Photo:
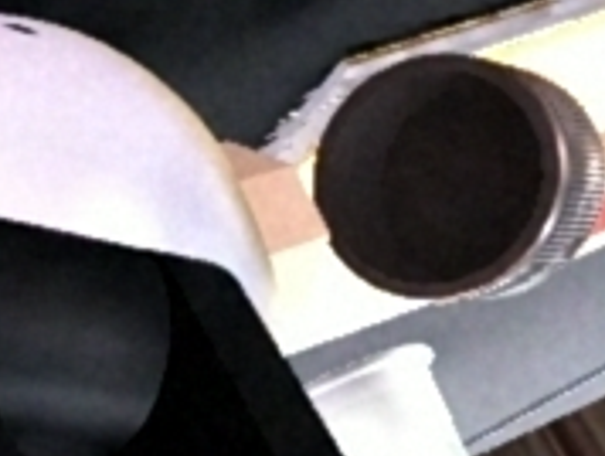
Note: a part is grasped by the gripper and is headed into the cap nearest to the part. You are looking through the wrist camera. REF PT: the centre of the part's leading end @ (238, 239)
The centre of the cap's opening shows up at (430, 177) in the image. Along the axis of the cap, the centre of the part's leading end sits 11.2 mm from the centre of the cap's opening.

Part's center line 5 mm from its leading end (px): (217, 246)
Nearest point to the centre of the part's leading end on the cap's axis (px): (394, 173)
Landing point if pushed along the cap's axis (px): (278, 241)
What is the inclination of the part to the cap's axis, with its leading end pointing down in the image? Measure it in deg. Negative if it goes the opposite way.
-12
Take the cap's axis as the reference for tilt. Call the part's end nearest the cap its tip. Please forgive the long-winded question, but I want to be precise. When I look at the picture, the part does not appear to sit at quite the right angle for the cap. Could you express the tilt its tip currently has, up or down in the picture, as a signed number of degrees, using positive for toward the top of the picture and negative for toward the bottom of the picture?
+12°
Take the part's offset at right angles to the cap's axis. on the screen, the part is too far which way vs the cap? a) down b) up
a
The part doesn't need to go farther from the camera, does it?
No, it doesn't.
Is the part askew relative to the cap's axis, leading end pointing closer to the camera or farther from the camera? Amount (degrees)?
4 degrees closer
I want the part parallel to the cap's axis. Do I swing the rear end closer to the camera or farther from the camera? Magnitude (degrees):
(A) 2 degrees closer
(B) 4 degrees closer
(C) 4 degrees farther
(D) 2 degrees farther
B
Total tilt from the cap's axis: 13 degrees
